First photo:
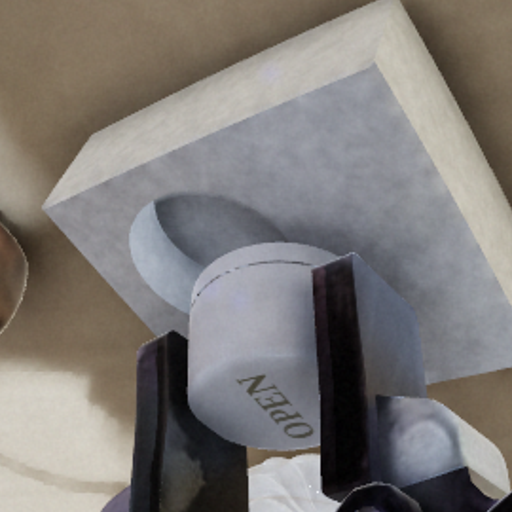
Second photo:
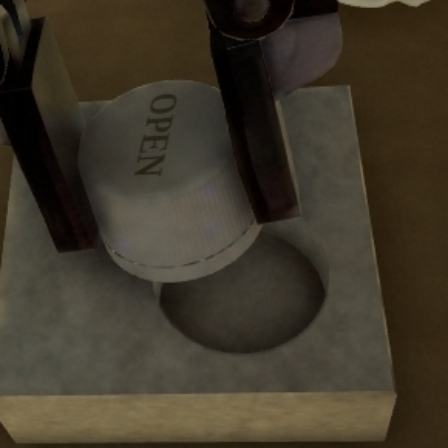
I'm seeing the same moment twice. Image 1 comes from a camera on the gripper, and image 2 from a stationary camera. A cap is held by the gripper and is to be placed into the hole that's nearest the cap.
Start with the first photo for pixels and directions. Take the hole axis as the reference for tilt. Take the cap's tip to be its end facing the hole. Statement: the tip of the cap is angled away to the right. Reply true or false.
false
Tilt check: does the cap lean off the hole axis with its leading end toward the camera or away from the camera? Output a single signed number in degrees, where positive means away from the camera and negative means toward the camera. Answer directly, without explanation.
-1
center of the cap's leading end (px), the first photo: (281,303)
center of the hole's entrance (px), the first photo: (212,262)
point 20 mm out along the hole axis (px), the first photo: (176,345)
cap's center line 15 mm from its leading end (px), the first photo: (279,375)
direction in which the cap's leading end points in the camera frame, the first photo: [0.03, -0.79, 0.62]
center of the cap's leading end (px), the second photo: (183,215)
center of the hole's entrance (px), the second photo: (239,270)
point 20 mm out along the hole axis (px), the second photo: (234,214)
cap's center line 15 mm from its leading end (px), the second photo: (164,159)
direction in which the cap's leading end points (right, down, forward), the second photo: [0.28, 0.72, 0.63]
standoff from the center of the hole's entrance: 4.0 mm
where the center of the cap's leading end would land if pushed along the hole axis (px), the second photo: (184,226)
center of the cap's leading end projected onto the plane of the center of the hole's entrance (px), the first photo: (286,287)
